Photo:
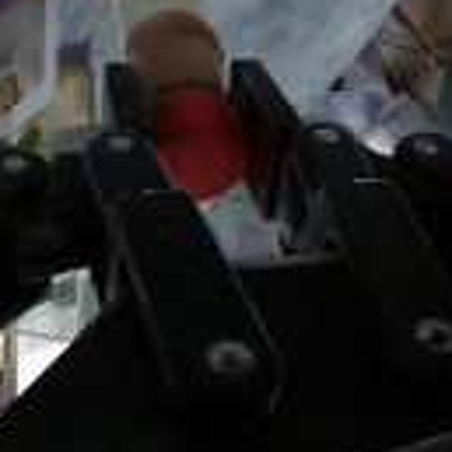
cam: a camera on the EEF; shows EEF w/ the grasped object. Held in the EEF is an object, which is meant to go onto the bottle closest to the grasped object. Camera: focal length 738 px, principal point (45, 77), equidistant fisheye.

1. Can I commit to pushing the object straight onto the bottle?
No. Move the object 1.9 mm away from the camera. Then push it straight on.
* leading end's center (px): (185, 129)
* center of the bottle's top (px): (184, 115)
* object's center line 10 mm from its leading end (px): (191, 161)
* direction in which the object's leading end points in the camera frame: [0.00, -0.65, 0.76]
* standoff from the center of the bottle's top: 6.7 mm
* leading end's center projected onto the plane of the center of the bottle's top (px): (181, 109)
